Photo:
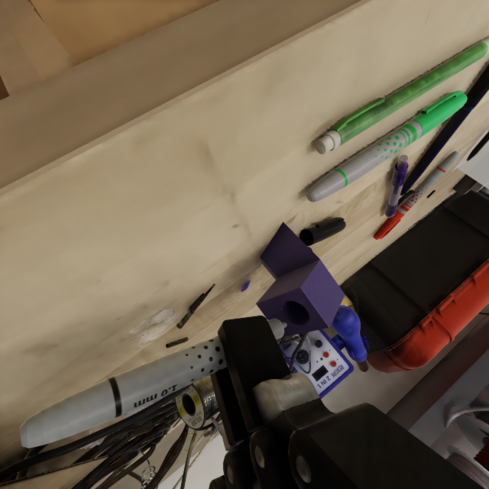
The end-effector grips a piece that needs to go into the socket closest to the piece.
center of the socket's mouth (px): (295, 313)
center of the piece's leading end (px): (286, 324)
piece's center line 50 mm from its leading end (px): (199, 360)
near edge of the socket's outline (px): (300, 304)
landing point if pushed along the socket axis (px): (293, 313)
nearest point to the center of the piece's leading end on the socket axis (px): (288, 324)
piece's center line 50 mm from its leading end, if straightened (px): (228, 412)

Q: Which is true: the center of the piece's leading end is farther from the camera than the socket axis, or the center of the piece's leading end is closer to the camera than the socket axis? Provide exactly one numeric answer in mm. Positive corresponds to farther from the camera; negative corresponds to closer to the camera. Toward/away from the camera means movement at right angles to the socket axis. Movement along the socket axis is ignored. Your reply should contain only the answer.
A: +1.0

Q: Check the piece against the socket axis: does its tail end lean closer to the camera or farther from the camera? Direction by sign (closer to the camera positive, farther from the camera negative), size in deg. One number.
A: +9

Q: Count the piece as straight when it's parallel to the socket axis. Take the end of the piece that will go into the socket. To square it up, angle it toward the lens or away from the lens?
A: Toward the lens

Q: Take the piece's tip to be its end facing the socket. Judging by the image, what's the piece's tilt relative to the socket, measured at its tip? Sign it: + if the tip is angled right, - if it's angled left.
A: 23°

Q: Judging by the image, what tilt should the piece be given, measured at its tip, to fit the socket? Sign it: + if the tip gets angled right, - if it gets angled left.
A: -23°
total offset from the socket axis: 1.3 mm
